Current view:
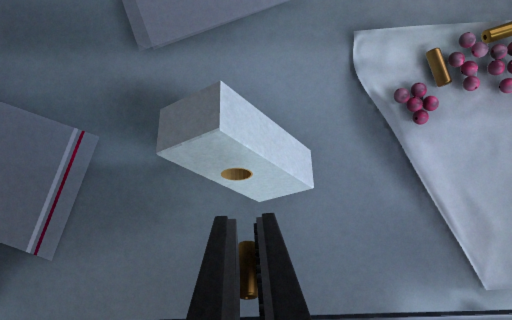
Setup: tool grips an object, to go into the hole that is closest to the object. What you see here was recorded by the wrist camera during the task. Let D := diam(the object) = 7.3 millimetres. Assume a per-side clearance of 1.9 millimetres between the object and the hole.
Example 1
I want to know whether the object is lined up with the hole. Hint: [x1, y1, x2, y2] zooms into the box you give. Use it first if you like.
[140, 130, 330, 320]
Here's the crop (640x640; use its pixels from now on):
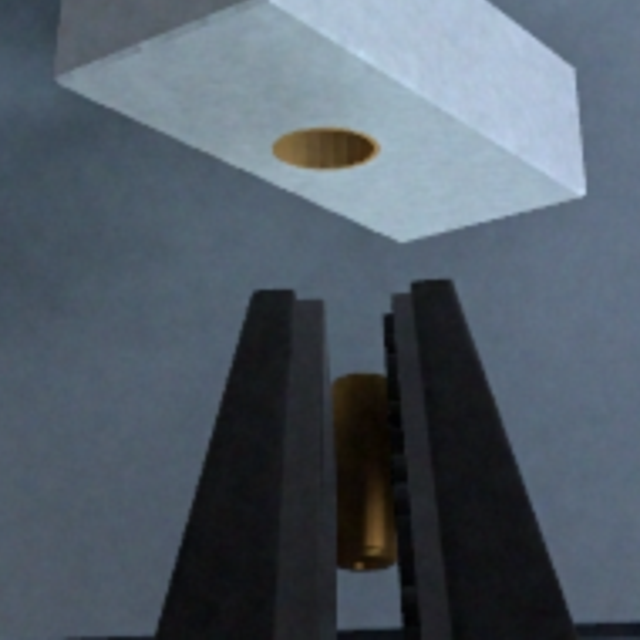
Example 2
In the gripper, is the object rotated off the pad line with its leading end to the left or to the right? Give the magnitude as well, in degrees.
Right, 3°
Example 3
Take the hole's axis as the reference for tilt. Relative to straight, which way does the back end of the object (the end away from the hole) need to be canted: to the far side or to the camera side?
Far side
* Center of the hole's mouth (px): (326, 149)
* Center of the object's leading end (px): (362, 380)
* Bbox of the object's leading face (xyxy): [329, 369, 396, 392]
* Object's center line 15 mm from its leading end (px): (364, 520)
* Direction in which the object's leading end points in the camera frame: [-0.02, -0.85, 0.53]
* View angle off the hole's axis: 66°
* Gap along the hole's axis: 26.7 mm
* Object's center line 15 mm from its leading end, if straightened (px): (364, 523)
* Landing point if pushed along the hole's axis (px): (359, 157)
